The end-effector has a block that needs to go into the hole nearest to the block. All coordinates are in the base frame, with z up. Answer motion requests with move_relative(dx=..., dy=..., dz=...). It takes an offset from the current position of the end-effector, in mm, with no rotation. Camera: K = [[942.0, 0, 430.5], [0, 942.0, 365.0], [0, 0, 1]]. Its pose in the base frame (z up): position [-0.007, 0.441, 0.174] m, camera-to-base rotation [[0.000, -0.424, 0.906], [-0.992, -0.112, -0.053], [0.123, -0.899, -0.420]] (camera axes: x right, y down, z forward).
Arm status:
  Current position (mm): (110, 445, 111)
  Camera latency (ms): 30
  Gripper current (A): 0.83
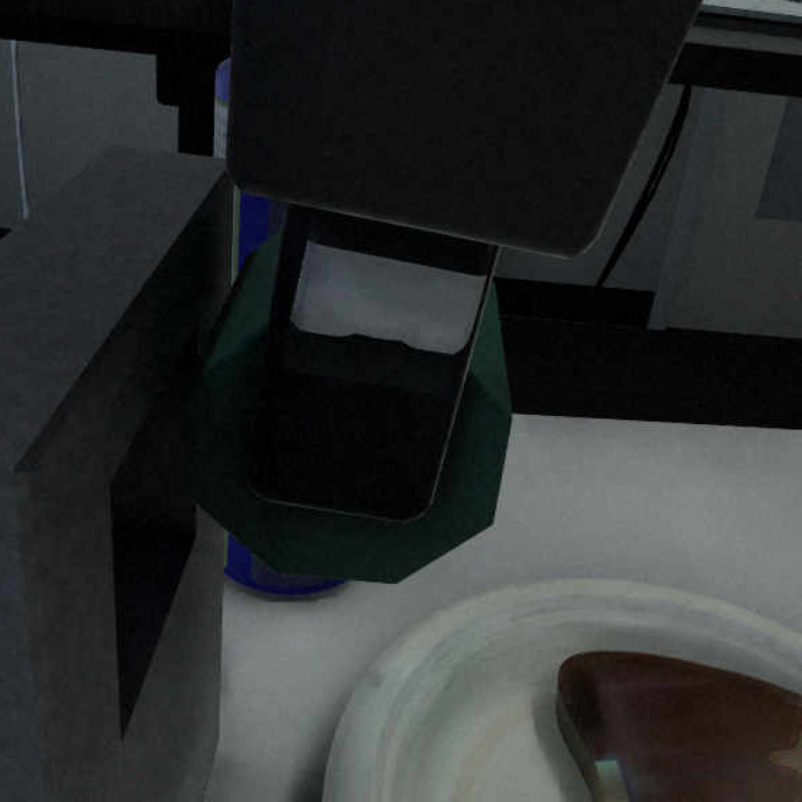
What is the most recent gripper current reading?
0.83 A

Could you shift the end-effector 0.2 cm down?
move_relative(dx=0, dy=0, dz=-2)

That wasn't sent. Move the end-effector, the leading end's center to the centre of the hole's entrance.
move_relative(dx=-13, dy=4, dz=-17)
